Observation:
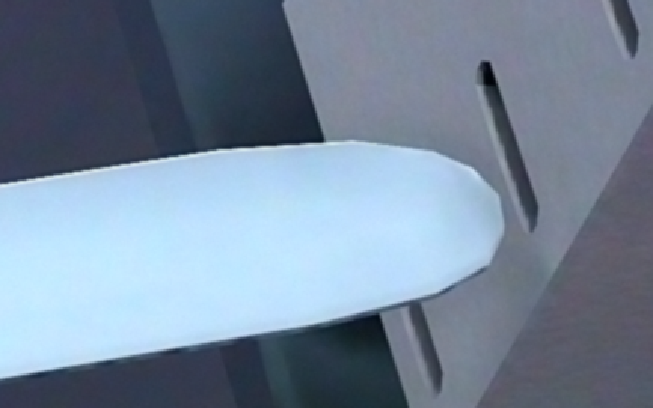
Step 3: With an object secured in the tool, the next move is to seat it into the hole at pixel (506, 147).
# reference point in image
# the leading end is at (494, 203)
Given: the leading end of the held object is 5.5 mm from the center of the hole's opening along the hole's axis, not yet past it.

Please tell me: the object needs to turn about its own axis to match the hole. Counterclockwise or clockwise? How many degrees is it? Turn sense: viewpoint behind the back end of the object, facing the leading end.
Clockwise, 0.8°
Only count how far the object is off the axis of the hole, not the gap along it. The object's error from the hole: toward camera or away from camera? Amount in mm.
Toward camera, 9.2 mm.
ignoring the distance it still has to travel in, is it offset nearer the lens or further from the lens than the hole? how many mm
nearer the lens, 9.2 mm
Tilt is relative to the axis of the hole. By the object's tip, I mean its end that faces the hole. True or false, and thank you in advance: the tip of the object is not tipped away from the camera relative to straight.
False
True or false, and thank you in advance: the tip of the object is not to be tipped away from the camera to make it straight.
True
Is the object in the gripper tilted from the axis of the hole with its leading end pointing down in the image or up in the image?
Up
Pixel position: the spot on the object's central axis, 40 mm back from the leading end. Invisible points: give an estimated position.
(104, 268)
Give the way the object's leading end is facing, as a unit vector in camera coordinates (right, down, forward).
[0.89, -0.12, 0.45]
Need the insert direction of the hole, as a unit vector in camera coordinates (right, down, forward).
[0.92, 0.06, 0.38]
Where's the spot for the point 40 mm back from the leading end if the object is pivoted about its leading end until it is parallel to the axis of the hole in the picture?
(87, 184)
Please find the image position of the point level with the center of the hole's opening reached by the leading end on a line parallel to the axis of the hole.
(548, 205)
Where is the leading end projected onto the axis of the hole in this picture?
(452, 144)
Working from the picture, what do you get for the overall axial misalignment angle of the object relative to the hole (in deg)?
11.3°
